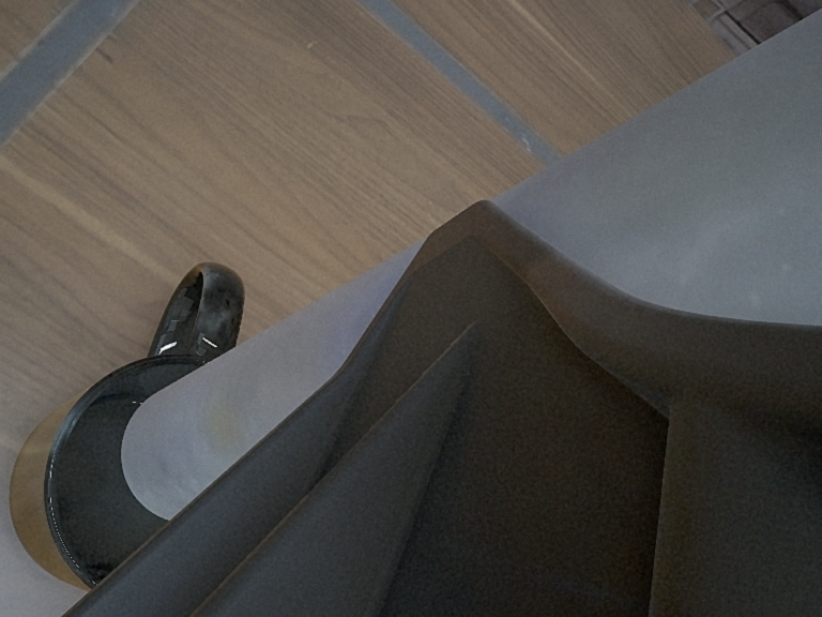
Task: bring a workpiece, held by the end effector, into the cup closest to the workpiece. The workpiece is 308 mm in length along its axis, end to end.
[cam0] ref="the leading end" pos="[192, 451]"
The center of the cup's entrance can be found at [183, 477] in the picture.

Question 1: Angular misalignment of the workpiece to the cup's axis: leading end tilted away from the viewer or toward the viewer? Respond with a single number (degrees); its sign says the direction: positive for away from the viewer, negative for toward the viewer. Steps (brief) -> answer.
If it were straight, the workpiece would be seen about 18° from end-on
It's seen about 19° from end-on
Its back end leans 19 - 18 = 1° away from the viewer, so its leading end points toward the viewer
Final answer: -1
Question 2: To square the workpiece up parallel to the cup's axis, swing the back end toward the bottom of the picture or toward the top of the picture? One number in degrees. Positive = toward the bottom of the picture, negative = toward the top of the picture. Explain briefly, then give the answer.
Leading end at [192, 451]
50 mm back along its center line: [250, 434]
If it were straight, that would be at [247, 440]
The difference has a component of 5.7 px toward the top of the picture
At about 3.63 px/mm, that's 5.7 / 3.63 = 1.6 mm
Its back end leans asin(1.6 / 50) = 2° that way, so its leading end points toward the bottom of the picture
Final answer: 2
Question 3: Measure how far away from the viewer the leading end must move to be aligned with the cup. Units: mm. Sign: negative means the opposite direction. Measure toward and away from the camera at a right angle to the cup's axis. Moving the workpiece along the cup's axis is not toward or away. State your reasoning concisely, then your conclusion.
Leading end at [192, 451], cup at [183, 477]
Gap along the axis ≈ 27.3 mm
Pushed straight in, it lands at [168, 456]
Its miss has a component of 12.7 px toward the viewer
Scale that way ≈ 2.81 px/mm
Offset = 12.7 / 2.81 = 4.5 mm
Final answer: 4.5
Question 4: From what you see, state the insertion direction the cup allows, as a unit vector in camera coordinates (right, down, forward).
[-0.54, 0.22, 0.81]
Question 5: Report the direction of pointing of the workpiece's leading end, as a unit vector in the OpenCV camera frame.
[-0.55, 0.25, 0.80]
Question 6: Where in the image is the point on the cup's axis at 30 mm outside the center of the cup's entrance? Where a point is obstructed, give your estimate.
[211, 474]
